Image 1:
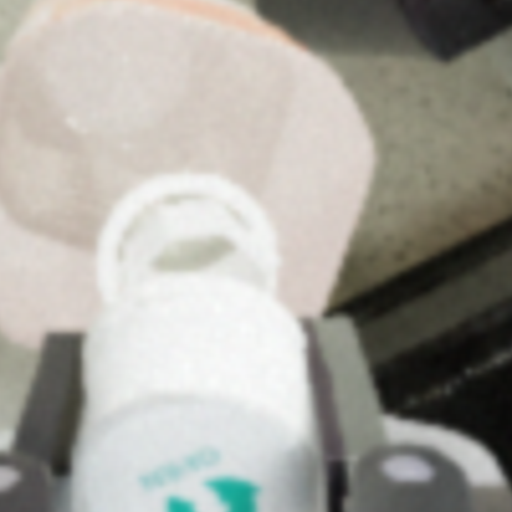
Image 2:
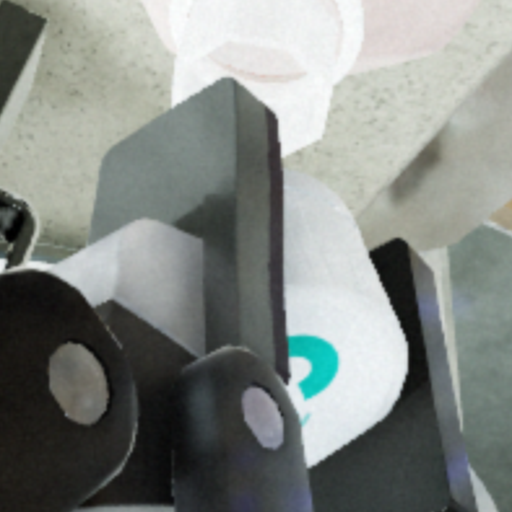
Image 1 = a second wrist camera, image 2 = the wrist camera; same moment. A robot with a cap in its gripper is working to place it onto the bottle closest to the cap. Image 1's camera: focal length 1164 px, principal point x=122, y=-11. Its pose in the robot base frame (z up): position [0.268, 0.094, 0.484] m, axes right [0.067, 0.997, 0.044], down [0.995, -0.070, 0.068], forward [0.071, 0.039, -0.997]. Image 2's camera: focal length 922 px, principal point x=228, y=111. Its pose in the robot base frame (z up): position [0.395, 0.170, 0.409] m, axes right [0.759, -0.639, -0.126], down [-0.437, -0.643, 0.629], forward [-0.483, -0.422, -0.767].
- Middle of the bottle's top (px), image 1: x=201, y=299
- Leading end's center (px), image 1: x=195, y=366
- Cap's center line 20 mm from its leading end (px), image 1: x=200, y=478
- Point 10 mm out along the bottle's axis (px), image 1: x=209, y=321
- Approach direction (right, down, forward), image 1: [-0.04, -0.07, 1.00]
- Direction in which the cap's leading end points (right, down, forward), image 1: [0.03, -0.37, 0.93]
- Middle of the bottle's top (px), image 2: x=249, y=101
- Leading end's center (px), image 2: x=239, y=264
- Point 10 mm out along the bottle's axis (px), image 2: x=241, y=145
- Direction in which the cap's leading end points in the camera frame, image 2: [-0.17, -0.52, 0.83]
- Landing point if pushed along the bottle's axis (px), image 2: x=261, y=121
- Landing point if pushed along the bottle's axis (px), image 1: x=176, y=296

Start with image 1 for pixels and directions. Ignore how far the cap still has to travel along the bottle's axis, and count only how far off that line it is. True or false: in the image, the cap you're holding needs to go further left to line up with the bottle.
False

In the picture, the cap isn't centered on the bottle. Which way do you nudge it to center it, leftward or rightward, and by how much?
Rightward, 4 mm

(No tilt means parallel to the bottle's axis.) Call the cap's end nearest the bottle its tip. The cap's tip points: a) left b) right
b

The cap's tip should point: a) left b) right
a

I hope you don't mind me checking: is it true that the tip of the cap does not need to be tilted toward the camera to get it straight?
Yes

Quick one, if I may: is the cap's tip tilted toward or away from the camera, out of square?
Toward

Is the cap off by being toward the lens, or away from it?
Toward the lens, 2 mm.

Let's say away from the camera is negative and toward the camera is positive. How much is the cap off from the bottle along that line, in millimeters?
+2 mm

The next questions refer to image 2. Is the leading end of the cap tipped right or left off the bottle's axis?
Left

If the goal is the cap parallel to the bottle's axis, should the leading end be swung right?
Yes

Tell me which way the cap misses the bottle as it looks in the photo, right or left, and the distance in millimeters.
Right, 2 millimeters

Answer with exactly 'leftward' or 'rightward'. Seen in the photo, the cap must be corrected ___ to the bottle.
leftward
